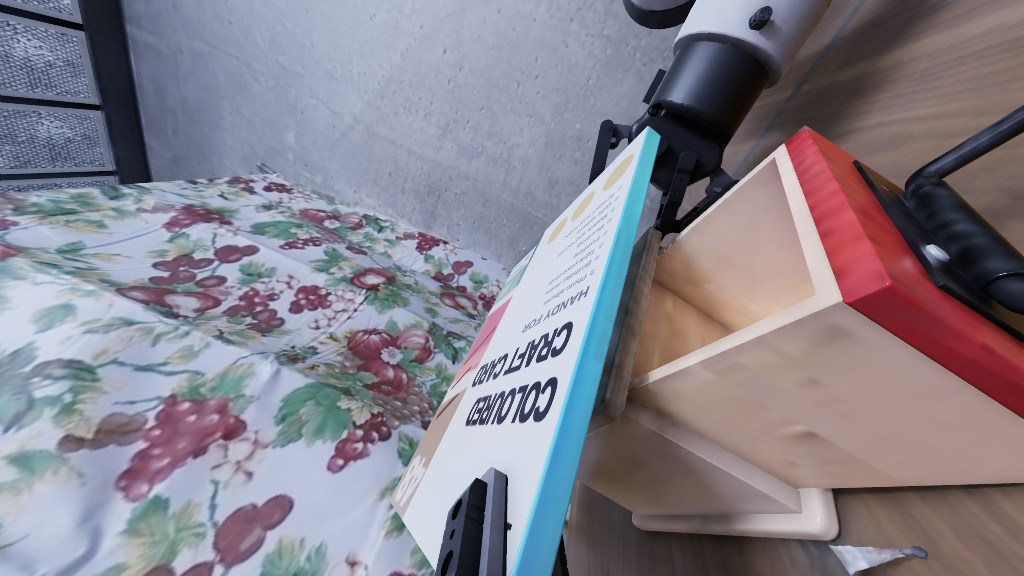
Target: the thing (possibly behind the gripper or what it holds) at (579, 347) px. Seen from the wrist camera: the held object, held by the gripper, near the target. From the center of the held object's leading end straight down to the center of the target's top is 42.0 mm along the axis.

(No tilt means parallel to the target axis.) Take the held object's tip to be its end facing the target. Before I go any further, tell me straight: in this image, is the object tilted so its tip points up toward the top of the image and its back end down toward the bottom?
No
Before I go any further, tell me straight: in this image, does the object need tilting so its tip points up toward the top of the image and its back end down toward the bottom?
Yes
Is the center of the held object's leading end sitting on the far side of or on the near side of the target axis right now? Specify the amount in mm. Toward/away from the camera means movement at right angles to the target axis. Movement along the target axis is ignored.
Hard to tell from this view: somewhere between 12.0 mm to the near side and 4.0 mm to the far side. A closer look or another angle would help.
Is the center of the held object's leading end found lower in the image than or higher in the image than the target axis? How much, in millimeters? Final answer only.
lower, 8.2 mm
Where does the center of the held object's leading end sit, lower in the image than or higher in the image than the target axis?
lower
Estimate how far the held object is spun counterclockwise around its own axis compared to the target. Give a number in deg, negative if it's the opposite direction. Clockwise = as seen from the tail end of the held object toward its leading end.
-5
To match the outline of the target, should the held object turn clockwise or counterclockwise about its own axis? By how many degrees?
counterclockwise, 5°
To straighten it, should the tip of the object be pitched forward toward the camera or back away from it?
The tip should be pitched forward toward the camera.
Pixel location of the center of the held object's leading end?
[526, 330]
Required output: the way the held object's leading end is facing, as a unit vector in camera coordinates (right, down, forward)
[0.82, 0.55, 0.18]
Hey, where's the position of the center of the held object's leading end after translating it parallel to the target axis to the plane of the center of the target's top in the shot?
[574, 356]
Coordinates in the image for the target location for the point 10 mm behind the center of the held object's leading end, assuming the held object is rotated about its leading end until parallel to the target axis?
[515, 324]
